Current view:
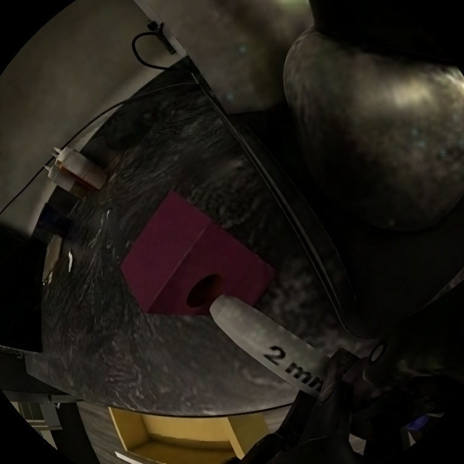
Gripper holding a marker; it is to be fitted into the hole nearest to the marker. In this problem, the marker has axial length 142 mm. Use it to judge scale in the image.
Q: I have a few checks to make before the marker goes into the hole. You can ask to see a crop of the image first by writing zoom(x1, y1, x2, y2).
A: zoom(120, 240, 310, 430)
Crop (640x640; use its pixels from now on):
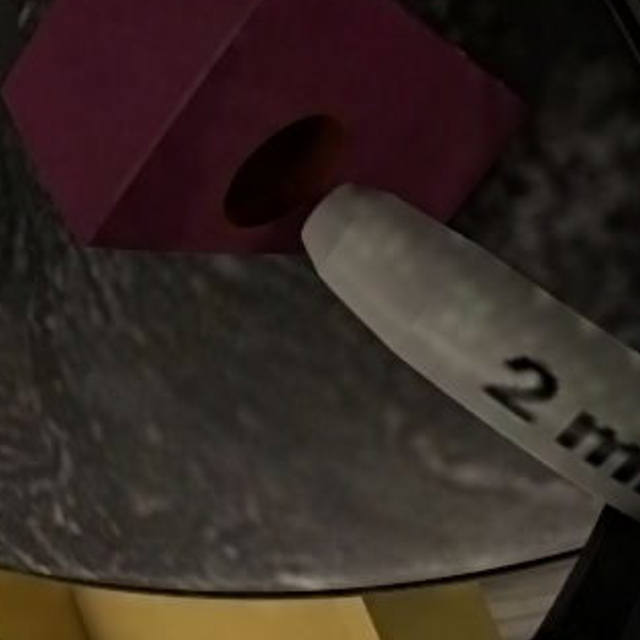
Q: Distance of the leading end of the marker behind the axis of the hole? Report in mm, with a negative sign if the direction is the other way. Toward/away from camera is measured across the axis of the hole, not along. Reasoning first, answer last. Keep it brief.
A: Leading end at (324, 210), hole at (286, 173)
Gap along the axis ≈ 6.8 mm
Pushed straight in, it lands at (295, 180)
Its miss has a component of 10.9 px away from the viewer
Scale that way ≈ 3.21 px/mm
Offset = 10.9 / 3.21 = 3.4 mm
Answer: 3.4
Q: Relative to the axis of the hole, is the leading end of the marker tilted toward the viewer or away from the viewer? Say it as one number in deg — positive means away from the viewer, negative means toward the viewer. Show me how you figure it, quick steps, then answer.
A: If it were straight, the marker would be seen about 66° from end-on
It's seen about 74° from end-on
Its tail end leans 74 - 66 = 8° away from the viewer, so its leading end points toward the viewer
Answer: -8
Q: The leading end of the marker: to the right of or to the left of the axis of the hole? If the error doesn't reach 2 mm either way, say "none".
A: none
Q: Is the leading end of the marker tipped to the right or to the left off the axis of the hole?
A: left
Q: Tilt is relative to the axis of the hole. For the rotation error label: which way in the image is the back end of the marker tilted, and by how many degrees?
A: Right, 6°
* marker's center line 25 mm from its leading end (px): (465, 317)
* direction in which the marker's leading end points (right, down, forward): [-0.77, -0.48, 0.42]
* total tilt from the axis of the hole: 9 degrees
